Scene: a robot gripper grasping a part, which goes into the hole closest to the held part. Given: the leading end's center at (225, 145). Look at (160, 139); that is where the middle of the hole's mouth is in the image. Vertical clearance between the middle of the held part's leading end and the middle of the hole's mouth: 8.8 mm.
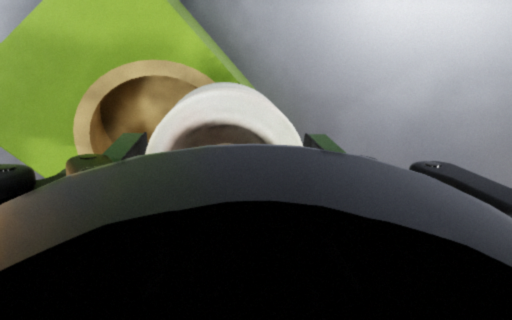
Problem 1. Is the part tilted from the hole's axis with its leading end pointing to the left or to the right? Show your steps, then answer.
Leading end at (225, 145)
10 mm back along its center line: (225, 150)
If it were straight, that would be at (227, 155)
The difference has a component of 1.8 px to the left
At about 2.27 px/mm, that's 1.8 / 2.27 = 0.8 mm
Its back end leans asin(0.8 / 10) = 5° that way, so its leading end points to the right
Final answer: Right
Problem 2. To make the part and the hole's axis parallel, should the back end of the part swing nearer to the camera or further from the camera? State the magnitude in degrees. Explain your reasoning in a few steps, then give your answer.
If it were straight, the part would be seen about 29° from end-on
It's seen about 13° from end-on
Its back end leans 29 - 13 = 16° nearer to the camera, so its leading end points further from the camera
Final answer: Further, 16 degrees
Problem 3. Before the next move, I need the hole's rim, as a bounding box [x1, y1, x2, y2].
[89, 75, 226, 194]
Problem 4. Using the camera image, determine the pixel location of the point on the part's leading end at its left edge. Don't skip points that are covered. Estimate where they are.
(162, 146)
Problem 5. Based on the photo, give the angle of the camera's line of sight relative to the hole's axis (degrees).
27 degrees
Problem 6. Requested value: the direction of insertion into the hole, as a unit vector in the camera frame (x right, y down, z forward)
[-0.16, -0.50, 0.85]
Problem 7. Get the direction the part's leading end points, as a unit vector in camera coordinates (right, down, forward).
[-0.08, -0.25, 0.96]
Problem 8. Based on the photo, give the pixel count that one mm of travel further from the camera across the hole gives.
1.9
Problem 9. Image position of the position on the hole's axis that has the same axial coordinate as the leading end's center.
(159, 148)
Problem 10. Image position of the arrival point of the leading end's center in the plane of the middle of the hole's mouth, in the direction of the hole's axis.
(223, 136)
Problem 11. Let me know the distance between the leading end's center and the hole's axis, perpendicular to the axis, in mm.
29.9 mm
